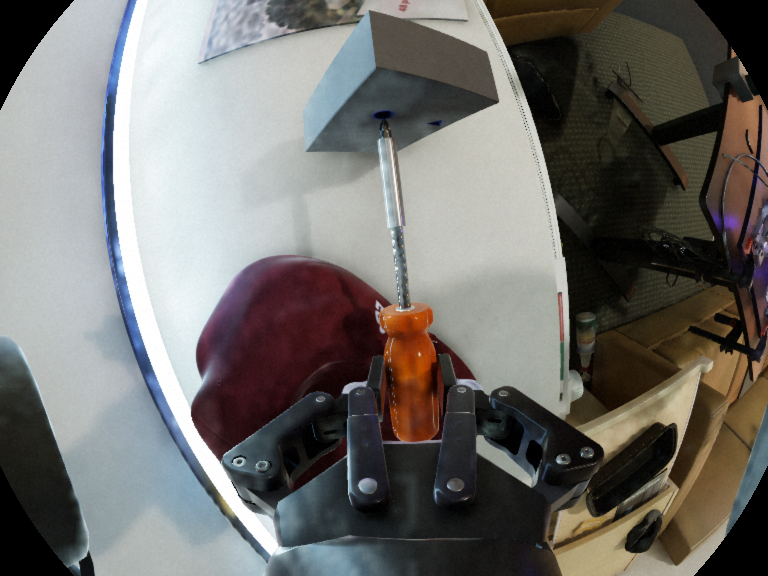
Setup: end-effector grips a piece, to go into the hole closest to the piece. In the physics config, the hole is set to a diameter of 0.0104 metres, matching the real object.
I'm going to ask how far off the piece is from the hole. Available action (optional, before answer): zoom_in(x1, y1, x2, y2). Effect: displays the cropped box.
zoom_in(330, 60, 430, 160)
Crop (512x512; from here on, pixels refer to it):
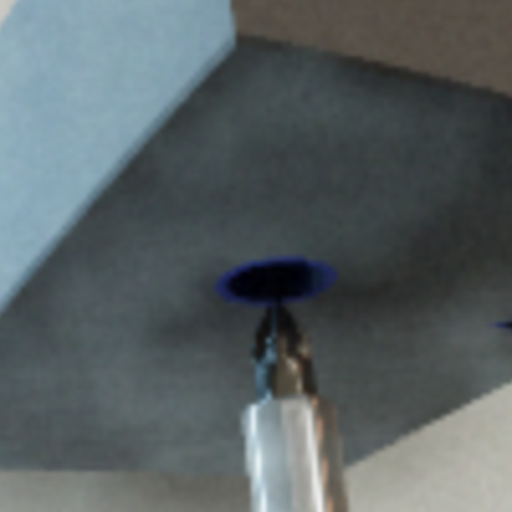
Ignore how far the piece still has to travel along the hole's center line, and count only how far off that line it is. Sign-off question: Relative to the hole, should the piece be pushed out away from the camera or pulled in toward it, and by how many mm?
In toward the camera, 2 mm
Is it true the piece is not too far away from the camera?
No
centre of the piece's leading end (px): (275, 303)
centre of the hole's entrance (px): (276, 282)
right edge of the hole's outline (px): (326, 277)
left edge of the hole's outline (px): (226, 287)
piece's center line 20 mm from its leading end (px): (297, 476)
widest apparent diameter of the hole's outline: 100 px
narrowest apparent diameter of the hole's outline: 38 px
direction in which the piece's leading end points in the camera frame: [-0.11, -0.98, -0.18]
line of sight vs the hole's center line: 66 deg
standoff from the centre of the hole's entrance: 2 mm
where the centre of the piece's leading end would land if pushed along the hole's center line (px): (274, 291)
